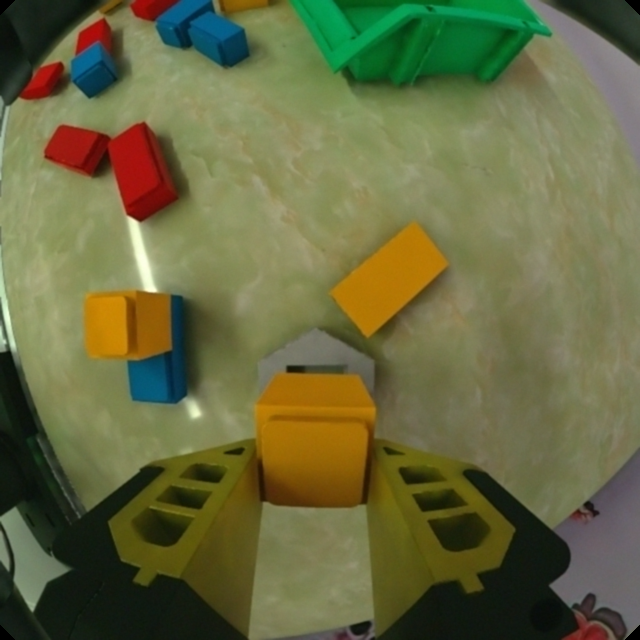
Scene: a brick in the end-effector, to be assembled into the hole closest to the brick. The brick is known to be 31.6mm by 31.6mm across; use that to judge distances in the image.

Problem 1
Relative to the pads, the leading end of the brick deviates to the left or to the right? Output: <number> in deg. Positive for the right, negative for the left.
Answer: 0.0
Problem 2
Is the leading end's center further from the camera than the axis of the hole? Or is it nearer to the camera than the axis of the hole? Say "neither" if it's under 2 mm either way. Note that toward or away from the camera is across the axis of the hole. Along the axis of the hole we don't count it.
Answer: Nearer
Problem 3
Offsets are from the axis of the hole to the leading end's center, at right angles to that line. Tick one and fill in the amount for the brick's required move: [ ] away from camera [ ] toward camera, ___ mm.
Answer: Away from camera, 5 mm
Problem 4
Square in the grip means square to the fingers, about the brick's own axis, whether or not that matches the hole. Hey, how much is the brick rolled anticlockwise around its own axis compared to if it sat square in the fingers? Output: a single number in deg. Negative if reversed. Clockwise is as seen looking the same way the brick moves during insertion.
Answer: -1.3
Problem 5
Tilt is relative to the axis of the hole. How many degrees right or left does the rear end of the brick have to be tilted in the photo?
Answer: 3.5° right.
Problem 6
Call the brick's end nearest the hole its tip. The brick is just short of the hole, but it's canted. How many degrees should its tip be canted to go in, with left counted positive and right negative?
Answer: +3.5°
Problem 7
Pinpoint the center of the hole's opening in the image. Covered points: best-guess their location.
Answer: (317, 395)
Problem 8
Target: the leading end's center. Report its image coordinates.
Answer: (316, 413)
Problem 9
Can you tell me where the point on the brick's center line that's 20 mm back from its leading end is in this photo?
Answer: (315, 433)
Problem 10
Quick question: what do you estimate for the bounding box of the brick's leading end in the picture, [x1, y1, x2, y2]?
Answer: [275, 372, 358, 449]
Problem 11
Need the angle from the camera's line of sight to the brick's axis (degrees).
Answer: 20.2
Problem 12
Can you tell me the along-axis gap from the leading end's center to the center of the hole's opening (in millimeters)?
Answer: 44
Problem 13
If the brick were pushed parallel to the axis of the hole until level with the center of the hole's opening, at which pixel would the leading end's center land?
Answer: (312, 385)
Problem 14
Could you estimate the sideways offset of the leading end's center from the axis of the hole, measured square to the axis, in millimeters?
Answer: 6
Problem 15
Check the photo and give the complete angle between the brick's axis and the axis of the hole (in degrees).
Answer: 3.5
